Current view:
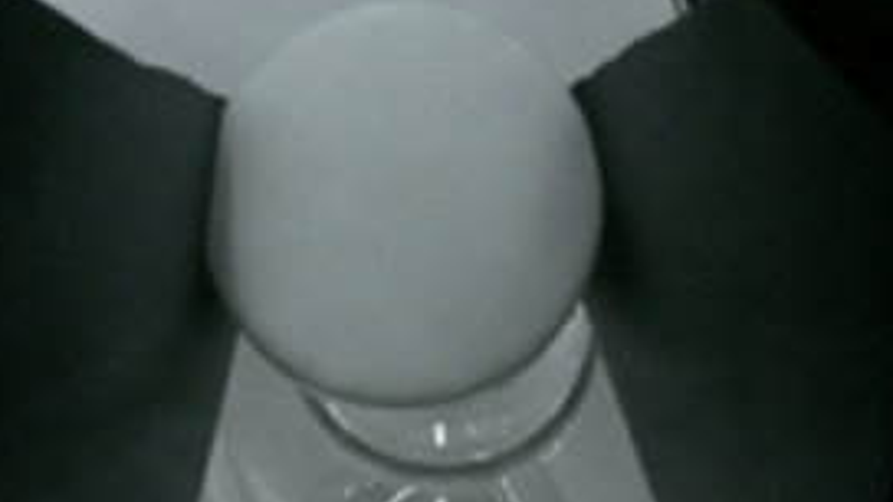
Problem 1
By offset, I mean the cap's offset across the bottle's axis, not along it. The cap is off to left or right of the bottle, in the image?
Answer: Left
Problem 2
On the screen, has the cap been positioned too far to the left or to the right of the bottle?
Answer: It has been positioned too far to the left.
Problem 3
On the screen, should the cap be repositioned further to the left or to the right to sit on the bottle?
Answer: It should be repositioned further to the right.
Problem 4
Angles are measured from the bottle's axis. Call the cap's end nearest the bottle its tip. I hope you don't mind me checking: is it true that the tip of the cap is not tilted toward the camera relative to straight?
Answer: Yes
